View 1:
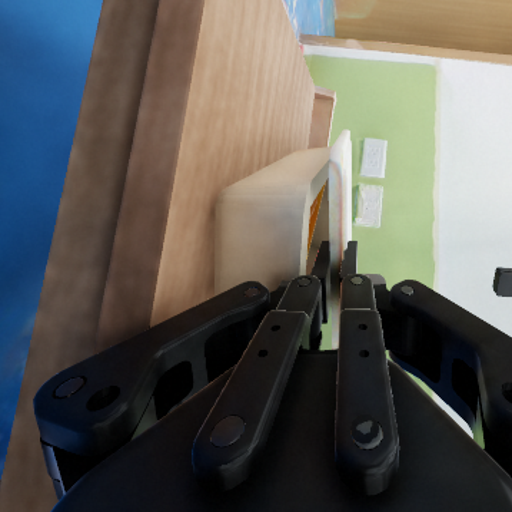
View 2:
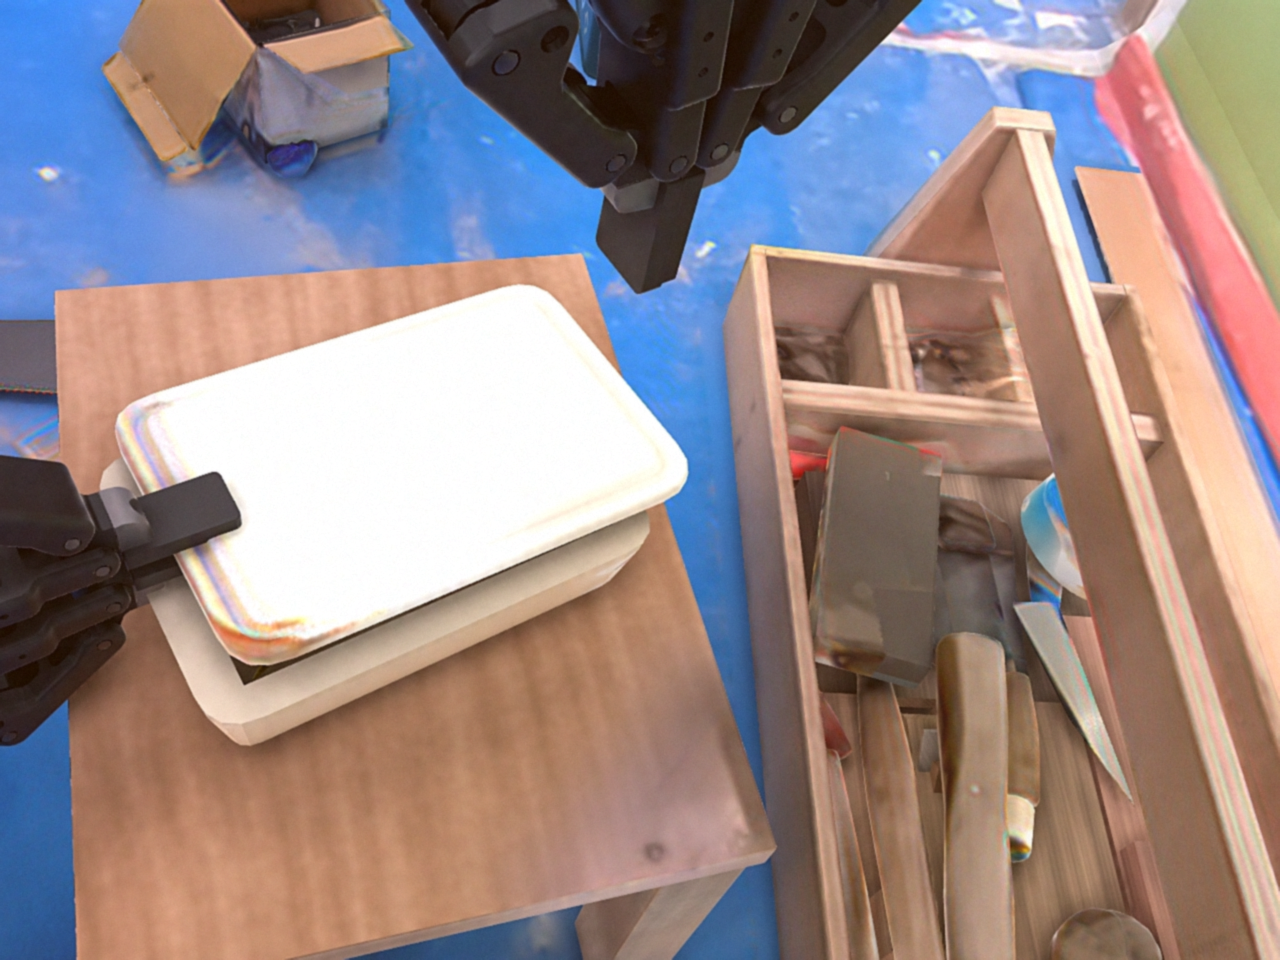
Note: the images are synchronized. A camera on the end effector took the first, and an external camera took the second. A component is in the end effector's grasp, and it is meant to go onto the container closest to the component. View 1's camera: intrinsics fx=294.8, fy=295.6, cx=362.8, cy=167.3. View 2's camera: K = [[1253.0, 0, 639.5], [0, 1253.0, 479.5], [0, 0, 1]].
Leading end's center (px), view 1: (340, 216)
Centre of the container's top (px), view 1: (324, 235)
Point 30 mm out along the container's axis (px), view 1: (366, 239)
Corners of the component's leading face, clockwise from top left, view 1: (343, 128), (345, 240), (332, 392), (327, 154)
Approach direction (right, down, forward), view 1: [-0.99, -0.10, -0.01]
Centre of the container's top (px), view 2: (384, 502)
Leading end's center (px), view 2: (411, 452)
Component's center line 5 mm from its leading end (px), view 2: (411, 443)
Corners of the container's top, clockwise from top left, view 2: (85, 466), (516, 319), (666, 536), (212, 741)
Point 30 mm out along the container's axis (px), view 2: (386, 454)
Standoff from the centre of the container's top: 8.9 mm
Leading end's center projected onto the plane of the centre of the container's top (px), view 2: (410, 466)
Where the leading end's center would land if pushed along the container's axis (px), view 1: (328, 214)
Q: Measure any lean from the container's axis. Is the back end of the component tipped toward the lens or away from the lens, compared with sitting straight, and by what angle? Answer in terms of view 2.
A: Away from the lens, 6°
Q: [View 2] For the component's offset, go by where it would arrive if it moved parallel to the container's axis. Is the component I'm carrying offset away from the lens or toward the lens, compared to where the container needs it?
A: It's offset away from the lens.
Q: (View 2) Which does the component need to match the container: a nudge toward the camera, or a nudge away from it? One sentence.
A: It needs a nudge toward the camera.
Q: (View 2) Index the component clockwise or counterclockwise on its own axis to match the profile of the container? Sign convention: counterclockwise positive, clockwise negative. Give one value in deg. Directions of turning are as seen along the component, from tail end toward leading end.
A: -1
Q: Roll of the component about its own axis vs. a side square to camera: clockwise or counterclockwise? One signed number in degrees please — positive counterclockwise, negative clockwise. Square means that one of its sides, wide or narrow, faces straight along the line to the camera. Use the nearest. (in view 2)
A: 28
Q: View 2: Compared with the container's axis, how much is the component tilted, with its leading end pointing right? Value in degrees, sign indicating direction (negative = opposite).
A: 1
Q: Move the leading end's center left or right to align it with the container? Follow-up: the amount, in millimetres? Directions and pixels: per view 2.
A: Left, 8.5 mm
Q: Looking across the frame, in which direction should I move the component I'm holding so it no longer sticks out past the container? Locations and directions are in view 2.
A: To the left.
